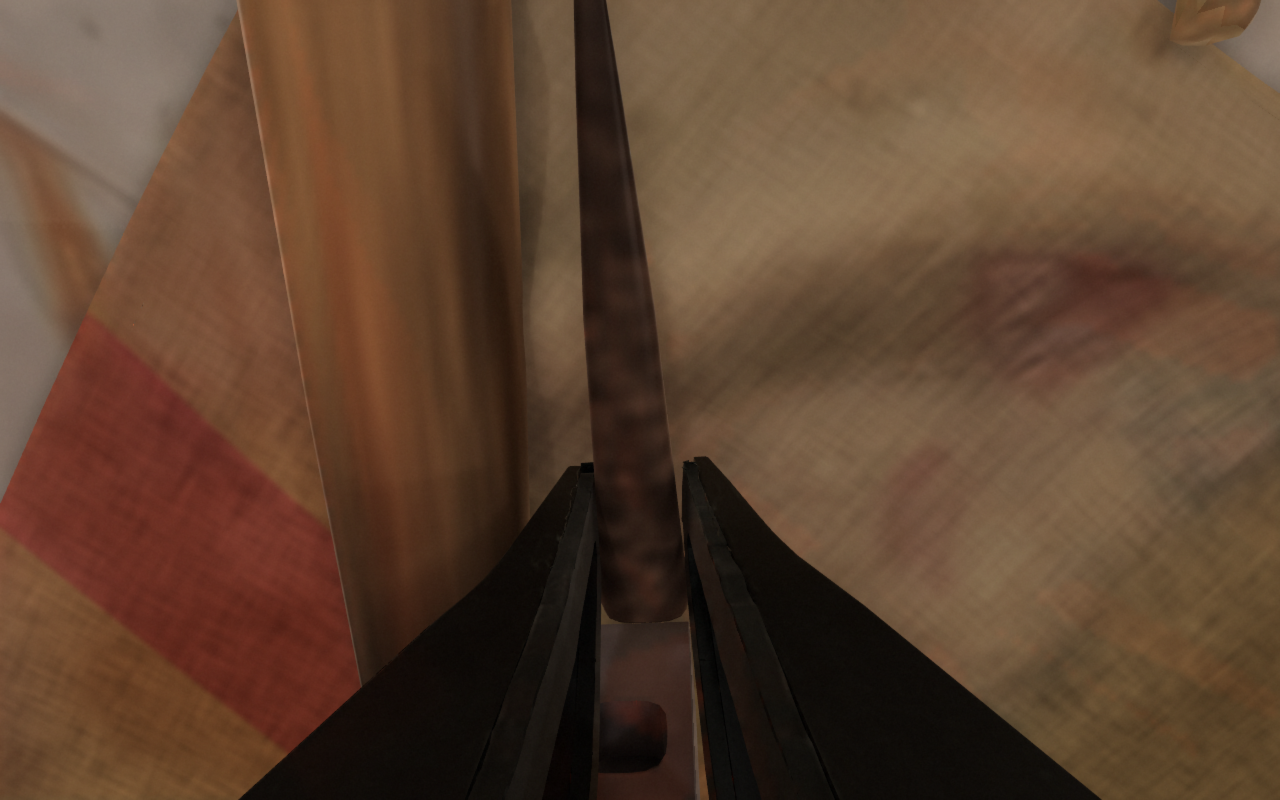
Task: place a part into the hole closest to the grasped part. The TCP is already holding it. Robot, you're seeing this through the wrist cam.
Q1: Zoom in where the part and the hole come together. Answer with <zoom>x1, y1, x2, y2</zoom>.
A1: <zoom>290, 80, 1010, 800</zoom>
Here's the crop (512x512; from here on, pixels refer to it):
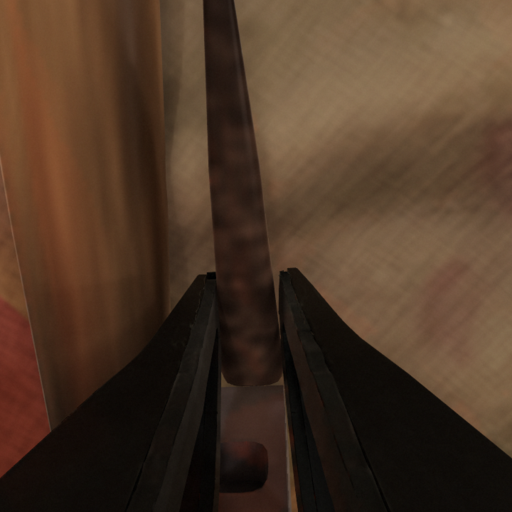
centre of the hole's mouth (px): x=236, y=465
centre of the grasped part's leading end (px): x=253, y=365
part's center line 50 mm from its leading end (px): x=236, y=189
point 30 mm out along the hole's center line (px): x=225, y=377
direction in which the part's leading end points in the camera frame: [0.08, 0.92, 0.37]
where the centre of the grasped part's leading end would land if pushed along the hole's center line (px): x=263, y=466
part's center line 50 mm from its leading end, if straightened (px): x=235, y=183
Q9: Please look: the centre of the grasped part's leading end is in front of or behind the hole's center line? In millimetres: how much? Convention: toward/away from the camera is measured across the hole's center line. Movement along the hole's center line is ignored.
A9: in front, 2.0 mm
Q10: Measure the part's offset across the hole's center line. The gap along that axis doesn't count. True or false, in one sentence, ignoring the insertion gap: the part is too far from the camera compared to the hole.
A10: False, it is not too far from the camera.
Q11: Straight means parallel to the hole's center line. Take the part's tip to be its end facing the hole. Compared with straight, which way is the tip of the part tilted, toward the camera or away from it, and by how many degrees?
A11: Away from the camera, 8°
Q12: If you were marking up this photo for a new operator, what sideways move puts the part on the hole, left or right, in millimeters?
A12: Left, 7.9 mm
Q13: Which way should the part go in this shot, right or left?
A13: It should go left.
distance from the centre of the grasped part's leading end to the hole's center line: 8.1 mm
